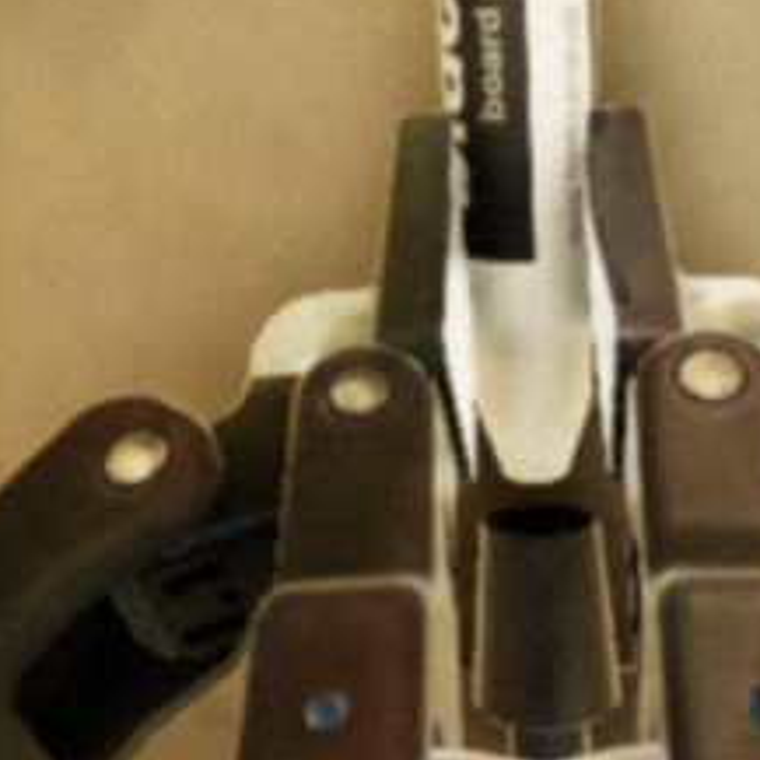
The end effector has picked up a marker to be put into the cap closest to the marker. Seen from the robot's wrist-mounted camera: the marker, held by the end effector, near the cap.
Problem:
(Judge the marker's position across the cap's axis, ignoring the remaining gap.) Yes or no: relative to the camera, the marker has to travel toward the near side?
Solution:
No

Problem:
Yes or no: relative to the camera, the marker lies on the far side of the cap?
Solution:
No

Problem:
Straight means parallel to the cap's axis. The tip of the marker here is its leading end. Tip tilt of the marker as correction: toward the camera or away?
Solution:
As correction, the tip should be tilted 12° toward the camera.

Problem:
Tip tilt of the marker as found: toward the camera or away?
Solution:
As found, the tip is tilted 12° away from the camera.

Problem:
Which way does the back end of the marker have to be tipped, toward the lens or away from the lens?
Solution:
Away from the lens
